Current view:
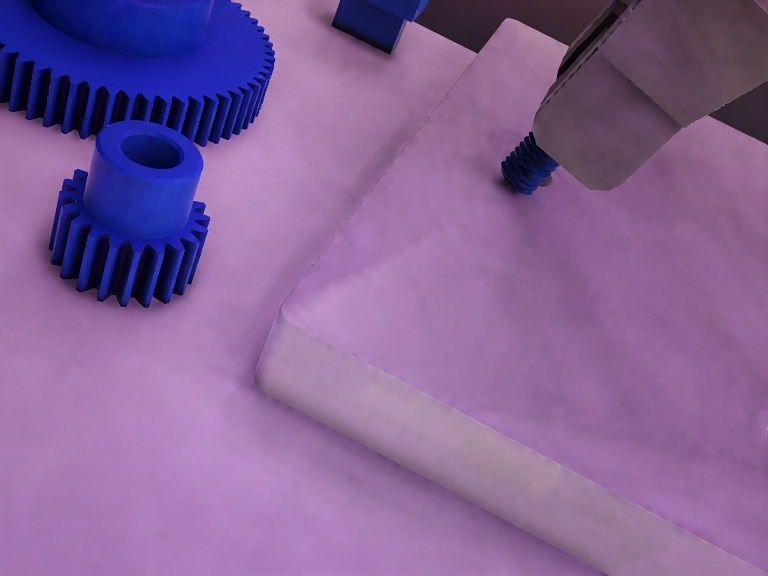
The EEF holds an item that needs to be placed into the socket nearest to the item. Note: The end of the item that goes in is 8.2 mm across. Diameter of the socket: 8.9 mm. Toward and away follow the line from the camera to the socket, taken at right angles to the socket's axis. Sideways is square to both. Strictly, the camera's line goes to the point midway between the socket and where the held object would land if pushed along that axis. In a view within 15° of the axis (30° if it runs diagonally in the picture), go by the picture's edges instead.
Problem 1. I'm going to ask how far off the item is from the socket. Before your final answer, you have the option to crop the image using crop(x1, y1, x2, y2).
crop(410, 130, 570, 290)
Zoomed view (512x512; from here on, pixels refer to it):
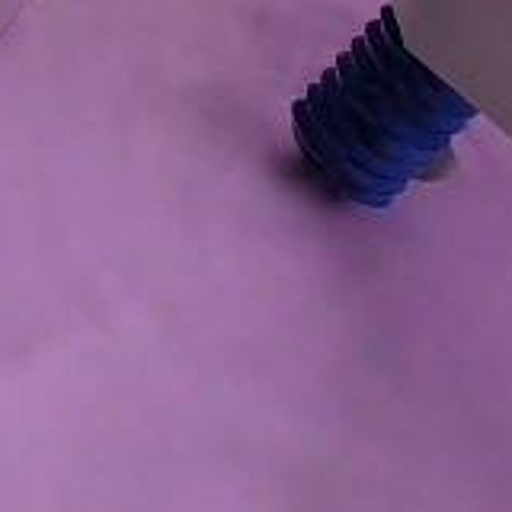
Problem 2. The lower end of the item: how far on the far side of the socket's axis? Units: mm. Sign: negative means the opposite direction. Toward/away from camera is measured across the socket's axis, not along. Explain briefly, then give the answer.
Bottom at (338, 156), socket at (387, 133)
Gap along the axis ≈ 1.3 mm
Pushed straight in, it lands at (329, 175)
Its miss has a component of 63.8 px toward the camera
Scale that way ≈ 7.49 px/mm
Offset = 63.8 / 7.49 = 8.5 mm
=> -8.5
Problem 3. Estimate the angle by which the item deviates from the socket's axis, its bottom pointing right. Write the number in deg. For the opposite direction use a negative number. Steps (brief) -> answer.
Bottom at (338, 156)
10 mm back along its center line: (454, 38)
If it were straight, that would be at (413, 14)
The difference has a component of 47.5 px right
At about 17.74 px/mm, that's 47.5 / 17.74 = 2.7 mm
Its tail end leans asin(2.7 / 10) = 16° that way, so its bottom points left
=> -16
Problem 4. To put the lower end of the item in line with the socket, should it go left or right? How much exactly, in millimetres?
Right, 1.9 mm
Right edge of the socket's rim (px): (454, 167)
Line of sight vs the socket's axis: 64°
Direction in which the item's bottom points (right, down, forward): [-0.58, 0.61, 0.54]
